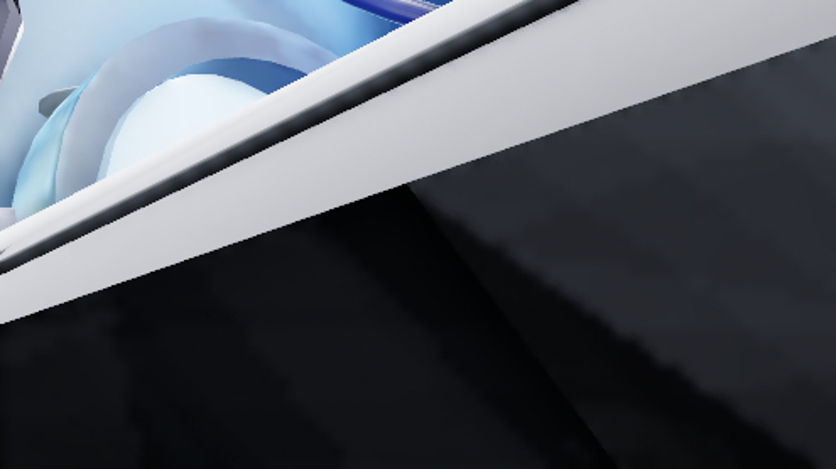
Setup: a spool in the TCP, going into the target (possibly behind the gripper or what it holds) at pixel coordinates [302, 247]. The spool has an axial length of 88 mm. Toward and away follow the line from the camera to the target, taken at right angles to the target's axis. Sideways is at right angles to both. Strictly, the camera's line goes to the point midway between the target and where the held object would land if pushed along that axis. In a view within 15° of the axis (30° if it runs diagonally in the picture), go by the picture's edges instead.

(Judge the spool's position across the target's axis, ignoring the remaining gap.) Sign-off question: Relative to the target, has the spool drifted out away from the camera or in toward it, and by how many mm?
In toward the camera, 21.2 mm

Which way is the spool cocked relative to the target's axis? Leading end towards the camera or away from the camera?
towards

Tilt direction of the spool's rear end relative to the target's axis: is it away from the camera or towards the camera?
away
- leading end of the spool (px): (271, 284)
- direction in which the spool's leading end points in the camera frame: [-0.83, 0.34, 0.44]
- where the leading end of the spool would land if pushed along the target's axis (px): (207, 317)
